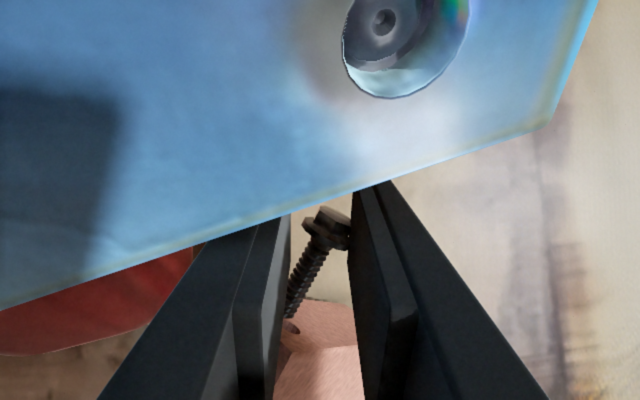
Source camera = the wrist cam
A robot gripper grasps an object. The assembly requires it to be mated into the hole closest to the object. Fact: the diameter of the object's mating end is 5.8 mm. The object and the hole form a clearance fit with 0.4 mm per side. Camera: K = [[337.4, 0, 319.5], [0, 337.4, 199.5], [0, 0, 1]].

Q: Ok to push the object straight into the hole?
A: No. Tilt the object's rear end 13° away from the viewer, pivoting on its leading end. Move the object 3.0 mm to the right and 1.9 mm away from the viewer. Then push it straight in.
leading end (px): (282, 312)
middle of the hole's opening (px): (289, 326)
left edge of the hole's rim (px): (277, 319)
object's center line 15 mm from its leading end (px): (310, 261)
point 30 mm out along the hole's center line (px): (346, 220)
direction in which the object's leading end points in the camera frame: [-0.46, 0.86, 0.19]
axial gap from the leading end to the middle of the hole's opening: 2.7 mm
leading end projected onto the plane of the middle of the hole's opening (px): (277, 322)
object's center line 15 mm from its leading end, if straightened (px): (311, 258)
